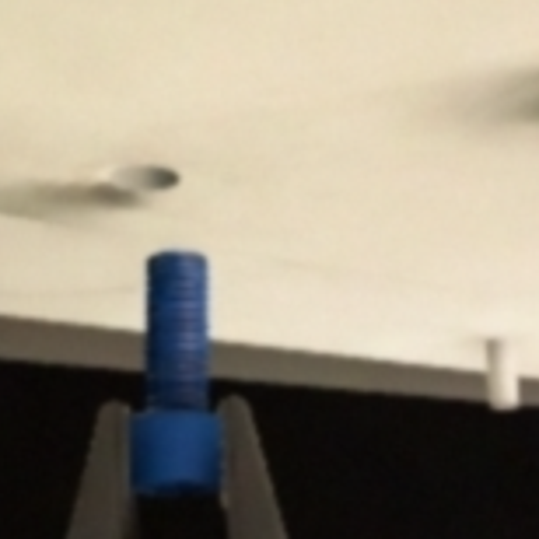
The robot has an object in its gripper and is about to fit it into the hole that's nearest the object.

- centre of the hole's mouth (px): (144, 179)
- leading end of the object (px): (177, 261)
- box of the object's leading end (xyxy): [146, 250, 209, 271]
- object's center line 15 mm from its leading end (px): (176, 379)
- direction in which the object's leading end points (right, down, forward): [-0.02, -0.93, 0.36]
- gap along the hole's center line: 10.0 mm
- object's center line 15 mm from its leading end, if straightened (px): (175, 380)
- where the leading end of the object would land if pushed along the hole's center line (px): (179, 186)
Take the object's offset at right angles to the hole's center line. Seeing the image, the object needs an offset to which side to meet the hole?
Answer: The left
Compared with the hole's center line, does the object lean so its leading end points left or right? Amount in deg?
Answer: 0°
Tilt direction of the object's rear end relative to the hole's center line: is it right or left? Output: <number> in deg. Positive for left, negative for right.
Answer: 0
